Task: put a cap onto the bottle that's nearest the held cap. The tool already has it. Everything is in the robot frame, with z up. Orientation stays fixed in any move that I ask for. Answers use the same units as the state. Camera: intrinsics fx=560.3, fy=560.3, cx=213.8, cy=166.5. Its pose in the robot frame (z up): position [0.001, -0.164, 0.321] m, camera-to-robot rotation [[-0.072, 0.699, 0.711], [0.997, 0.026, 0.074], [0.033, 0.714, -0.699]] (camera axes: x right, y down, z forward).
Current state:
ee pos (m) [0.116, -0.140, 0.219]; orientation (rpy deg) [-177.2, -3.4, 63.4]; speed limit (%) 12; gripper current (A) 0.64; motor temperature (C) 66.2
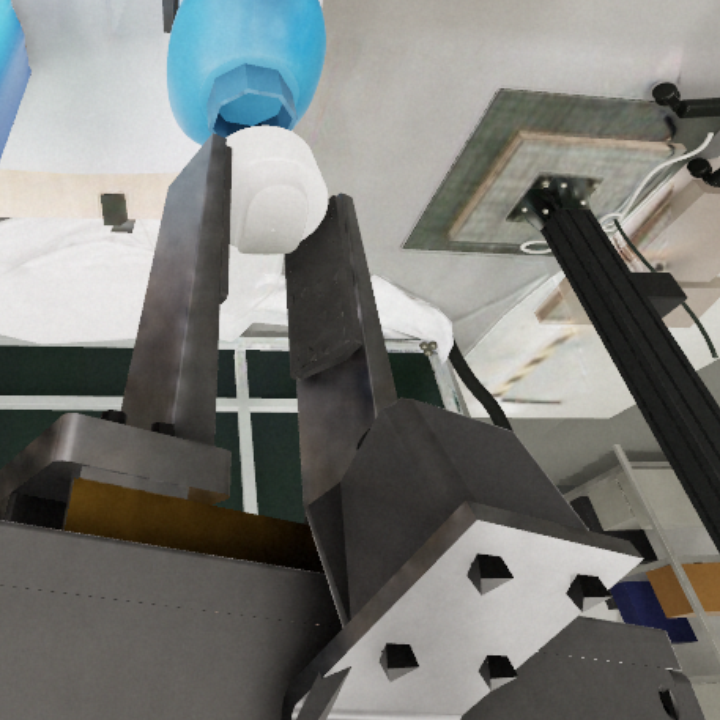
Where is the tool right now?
[0.116, -0.140, 0.219]
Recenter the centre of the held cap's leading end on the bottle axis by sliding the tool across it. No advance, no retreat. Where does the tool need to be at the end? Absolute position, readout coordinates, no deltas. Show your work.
Now at [0.116, -0.140, 0.219]
Move by [-0.005, -0.002, 0.000]
x: 0.116 - 0.005 = 0.111
y: -0.140 - 0.002 = -0.142
z: 0.219 + 0.000 = 0.219
=> [0.111, -0.142, 0.219]
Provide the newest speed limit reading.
12%
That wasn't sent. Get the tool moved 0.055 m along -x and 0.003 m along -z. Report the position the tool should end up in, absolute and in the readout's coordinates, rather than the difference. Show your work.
Now at [0.116, -0.140, 0.219]
Move by [-0.055, 0.000, -0.003]
x: 0.116 - 0.055 = 0.061
y: -0.140 + 0.000 = -0.140
z: 0.219 - 0.003 = 0.216
=> [0.061, -0.140, 0.216]
